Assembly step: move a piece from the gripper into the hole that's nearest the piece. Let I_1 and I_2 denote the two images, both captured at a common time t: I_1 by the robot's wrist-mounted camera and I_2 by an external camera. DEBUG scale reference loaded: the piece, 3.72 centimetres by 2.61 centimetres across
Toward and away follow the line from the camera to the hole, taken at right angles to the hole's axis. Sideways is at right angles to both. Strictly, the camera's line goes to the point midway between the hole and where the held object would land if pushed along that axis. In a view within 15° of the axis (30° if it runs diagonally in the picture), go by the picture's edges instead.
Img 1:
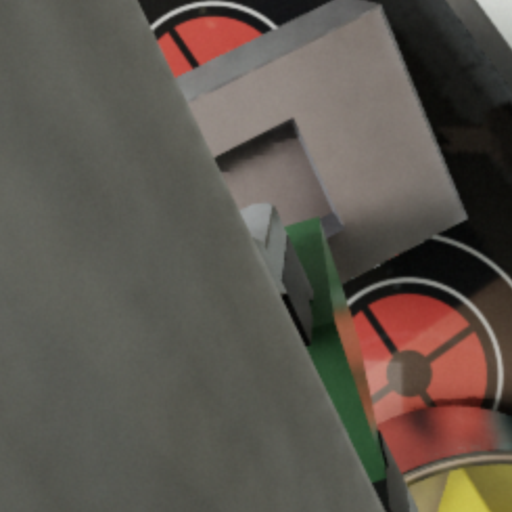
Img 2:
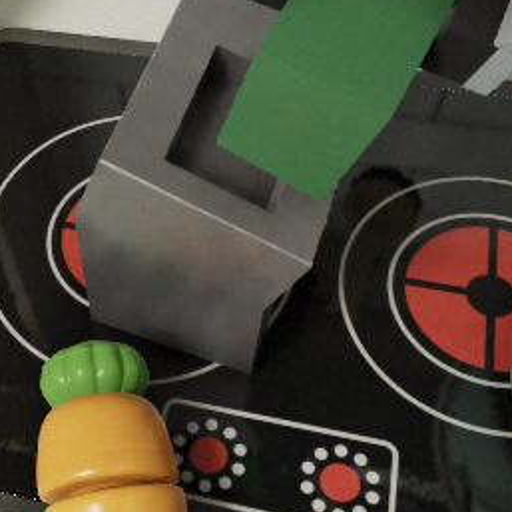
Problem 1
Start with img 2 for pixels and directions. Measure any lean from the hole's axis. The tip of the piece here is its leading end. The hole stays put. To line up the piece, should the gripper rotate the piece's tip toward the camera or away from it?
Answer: Rotate the tip 11.0° toward the camera.
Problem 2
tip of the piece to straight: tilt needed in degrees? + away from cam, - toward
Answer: -11.0°
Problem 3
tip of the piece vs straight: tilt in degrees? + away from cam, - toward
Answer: +11.0°
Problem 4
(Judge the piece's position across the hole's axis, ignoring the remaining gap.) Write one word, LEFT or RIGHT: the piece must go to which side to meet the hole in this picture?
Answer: LEFT
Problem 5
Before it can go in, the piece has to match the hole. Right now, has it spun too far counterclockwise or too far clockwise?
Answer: clockwise
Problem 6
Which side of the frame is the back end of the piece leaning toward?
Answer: Left
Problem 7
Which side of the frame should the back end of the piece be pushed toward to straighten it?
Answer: Right
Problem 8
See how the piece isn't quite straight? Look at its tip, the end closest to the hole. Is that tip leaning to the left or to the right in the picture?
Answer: Right
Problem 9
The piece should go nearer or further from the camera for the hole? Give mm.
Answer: Further, 3.6 mm.
